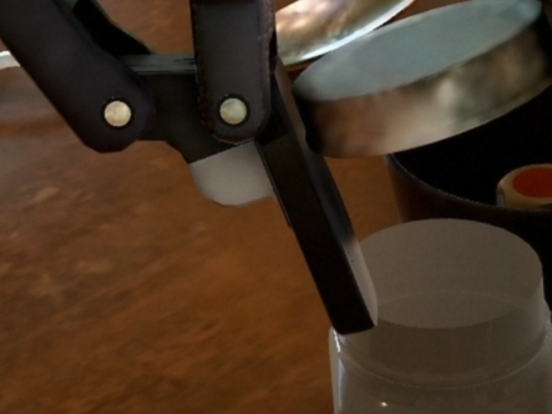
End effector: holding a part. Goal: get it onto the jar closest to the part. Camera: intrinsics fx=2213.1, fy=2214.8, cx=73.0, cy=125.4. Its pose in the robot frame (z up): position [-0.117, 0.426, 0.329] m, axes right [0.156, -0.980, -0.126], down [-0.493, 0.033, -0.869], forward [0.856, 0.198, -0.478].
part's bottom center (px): x=435, y=103
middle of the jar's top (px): x=439, y=270
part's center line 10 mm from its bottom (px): x=416, y=48
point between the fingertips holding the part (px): x=504, y=277
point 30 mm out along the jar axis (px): x=431, y=126

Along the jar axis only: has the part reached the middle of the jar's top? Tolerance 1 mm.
no
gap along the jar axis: 39.3 mm
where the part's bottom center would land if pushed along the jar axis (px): x=445, y=296
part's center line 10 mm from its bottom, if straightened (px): x=432, y=50

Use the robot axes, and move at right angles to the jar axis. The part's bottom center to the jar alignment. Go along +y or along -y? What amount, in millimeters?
1.2 mm +y

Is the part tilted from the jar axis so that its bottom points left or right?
right

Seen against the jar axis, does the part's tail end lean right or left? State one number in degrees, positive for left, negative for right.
15.4

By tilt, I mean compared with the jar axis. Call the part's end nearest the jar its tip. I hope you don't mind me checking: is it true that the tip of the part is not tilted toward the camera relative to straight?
No

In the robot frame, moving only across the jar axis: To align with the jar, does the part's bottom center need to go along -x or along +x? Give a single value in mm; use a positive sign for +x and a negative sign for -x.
8.6

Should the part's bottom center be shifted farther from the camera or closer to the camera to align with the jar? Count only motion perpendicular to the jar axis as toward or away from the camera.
farther

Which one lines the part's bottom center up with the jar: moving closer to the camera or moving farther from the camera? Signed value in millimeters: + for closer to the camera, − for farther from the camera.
-8.7

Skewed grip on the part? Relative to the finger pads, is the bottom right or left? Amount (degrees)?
2.2 degrees left

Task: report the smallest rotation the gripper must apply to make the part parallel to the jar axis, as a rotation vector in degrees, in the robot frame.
[16, -12, 0]

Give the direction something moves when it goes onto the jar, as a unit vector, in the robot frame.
[0.00, 0.00, -1.00]

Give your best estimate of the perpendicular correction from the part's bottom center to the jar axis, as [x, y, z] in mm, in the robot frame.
[8.6, 1.2, 0.0]

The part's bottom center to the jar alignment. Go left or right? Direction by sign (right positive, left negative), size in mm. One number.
-0.8

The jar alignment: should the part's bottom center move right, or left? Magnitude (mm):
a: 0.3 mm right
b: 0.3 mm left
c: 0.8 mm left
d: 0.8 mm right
c
